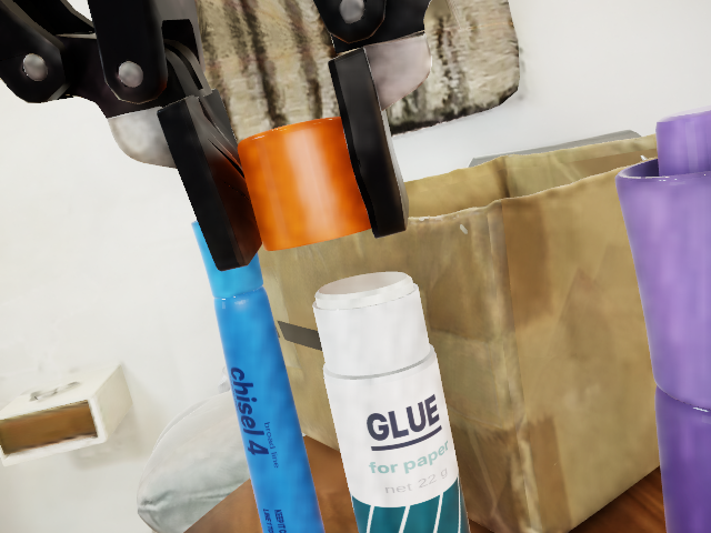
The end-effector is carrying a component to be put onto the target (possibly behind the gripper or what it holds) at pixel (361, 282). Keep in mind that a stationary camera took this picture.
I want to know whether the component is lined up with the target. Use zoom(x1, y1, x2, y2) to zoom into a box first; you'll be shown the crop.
zoom(200, 110, 440, 350)
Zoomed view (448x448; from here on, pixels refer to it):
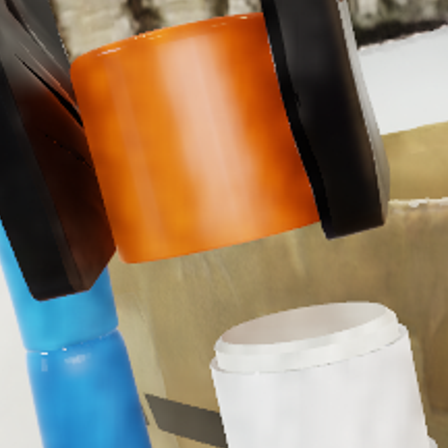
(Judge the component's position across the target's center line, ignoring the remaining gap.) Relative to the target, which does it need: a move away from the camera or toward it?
toward
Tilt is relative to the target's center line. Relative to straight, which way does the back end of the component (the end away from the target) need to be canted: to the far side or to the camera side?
Camera side
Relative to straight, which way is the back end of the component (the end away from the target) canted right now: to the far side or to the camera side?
Far side
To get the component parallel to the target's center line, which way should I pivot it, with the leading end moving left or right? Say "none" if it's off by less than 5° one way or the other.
none
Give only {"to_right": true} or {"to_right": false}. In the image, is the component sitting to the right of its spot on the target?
{"to_right": false}
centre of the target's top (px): (301, 321)
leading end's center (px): (228, 237)
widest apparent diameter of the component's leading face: 222 px
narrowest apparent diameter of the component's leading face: 15 px
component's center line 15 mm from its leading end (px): (200, 118)
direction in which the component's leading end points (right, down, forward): [0.22, 0.97, 0.13]
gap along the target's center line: 11.7 mm
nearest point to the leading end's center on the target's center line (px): (283, 229)
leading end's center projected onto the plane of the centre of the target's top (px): (247, 328)
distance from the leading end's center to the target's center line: 7.4 mm
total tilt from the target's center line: 2.5°
